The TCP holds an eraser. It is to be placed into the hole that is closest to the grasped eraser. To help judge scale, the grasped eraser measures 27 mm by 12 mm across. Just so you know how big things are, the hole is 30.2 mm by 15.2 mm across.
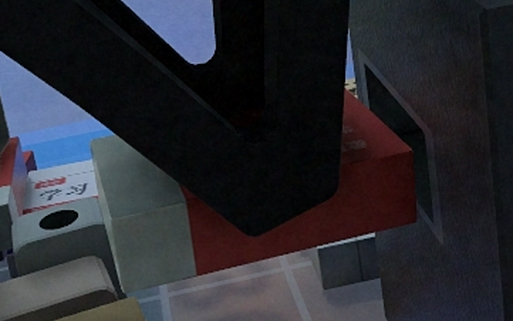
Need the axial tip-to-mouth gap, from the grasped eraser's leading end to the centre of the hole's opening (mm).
4 mm
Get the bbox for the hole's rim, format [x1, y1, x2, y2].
[363, 61, 434, 225]
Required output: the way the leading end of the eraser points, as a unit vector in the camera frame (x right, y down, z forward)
[0.96, -0.17, 0.20]
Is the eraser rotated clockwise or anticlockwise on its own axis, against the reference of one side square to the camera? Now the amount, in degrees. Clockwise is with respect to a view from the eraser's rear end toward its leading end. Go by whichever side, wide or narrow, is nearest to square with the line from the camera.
clockwise, 28 deg
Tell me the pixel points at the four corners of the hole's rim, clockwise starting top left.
(363, 61), (424, 132), (434, 225), (373, 139)
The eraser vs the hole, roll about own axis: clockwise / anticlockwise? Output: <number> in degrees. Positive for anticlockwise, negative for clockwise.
0
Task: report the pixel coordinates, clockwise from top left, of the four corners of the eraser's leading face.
(344, 84), (415, 149), (419, 223), (349, 148)
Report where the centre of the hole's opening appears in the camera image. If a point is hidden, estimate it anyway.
(396, 136)
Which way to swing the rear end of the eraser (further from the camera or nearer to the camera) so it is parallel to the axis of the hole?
further
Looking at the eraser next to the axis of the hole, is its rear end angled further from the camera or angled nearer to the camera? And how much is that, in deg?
nearer, 7 deg
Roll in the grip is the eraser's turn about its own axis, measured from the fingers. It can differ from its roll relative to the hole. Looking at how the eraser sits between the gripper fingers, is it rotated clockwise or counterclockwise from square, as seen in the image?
Clockwise
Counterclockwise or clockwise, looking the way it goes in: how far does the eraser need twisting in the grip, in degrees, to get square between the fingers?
counterclockwise, 2 degrees
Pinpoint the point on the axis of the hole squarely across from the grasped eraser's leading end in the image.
(374, 141)
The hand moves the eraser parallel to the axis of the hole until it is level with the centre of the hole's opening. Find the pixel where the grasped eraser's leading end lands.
(401, 144)
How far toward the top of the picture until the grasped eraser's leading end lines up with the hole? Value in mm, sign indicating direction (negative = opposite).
1
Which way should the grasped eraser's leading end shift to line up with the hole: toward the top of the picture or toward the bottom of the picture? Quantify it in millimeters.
up, 1 mm
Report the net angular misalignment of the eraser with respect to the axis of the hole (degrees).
7 deg
